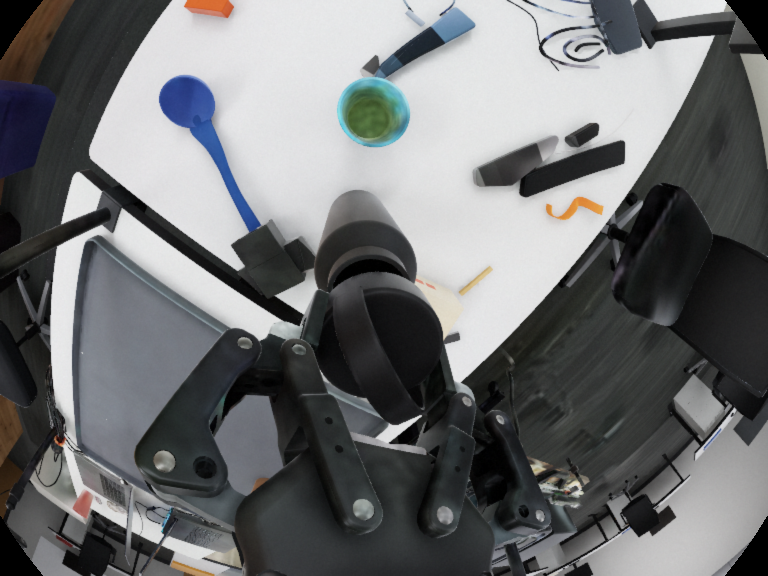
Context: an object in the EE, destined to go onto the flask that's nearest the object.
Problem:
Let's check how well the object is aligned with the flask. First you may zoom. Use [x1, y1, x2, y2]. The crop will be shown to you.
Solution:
[240, 170, 500, 430]
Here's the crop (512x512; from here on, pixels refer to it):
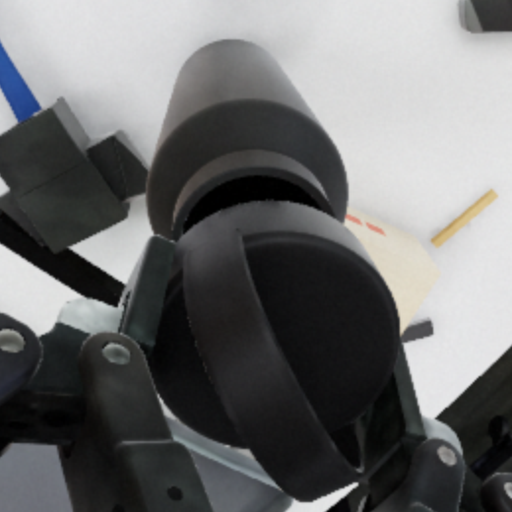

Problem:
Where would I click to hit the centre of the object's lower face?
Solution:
x=266, y=308

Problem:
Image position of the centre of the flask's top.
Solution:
x=256, y=247

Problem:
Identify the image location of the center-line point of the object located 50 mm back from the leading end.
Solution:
x=291, y=432

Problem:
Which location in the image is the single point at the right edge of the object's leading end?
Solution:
x=378, y=288

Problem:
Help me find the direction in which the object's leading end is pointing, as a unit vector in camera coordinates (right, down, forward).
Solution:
[-0.12, -0.37, 0.92]

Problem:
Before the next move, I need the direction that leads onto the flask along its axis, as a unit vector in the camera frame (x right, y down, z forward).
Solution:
[-0.12, -0.42, 0.90]

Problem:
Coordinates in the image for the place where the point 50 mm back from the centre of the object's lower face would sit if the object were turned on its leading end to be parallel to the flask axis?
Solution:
x=290, y=444

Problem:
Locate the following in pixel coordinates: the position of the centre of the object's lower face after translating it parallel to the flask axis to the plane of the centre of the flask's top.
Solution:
x=257, y=254

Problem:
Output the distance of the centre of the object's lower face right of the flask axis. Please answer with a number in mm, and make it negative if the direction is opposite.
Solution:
0.0

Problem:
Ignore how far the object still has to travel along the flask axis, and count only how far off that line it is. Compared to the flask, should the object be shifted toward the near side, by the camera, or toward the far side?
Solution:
Toward the near side, 2.6 mm.

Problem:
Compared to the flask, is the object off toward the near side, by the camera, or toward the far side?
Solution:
Toward the far side, 2.6 mm.

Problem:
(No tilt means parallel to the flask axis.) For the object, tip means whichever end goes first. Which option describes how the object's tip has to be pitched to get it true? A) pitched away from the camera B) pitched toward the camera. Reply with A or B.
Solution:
B
